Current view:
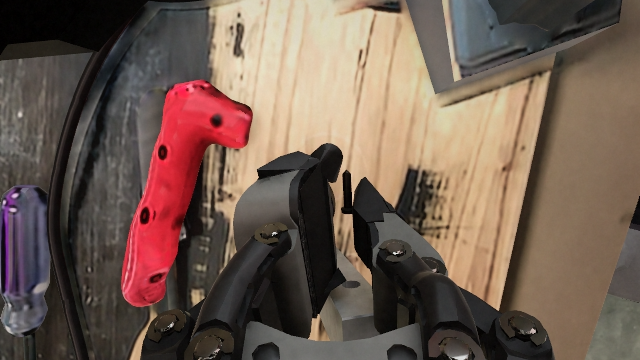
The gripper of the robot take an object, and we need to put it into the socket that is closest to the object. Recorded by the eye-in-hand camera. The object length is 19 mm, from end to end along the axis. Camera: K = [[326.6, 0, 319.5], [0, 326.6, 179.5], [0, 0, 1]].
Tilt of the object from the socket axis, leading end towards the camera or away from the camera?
Away
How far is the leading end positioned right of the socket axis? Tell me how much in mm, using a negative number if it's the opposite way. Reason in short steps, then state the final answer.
Leading end at (348, 212), socket at (351, 284)
Gap along the axis ≈ 32.0 mm
Pushed straight in, it lands at (352, 284)
Its miss has a component of 1.4 px right
Scale that way ≈ 2.29 px/mm
Offset = 1.4 / 2.29 = 0.6 mm
Answer: +0.6
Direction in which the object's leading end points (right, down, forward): [0.07, 0.97, 0.24]
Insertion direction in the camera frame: [0.06, 0.99, 0.09]
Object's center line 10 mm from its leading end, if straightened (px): (347, 189)
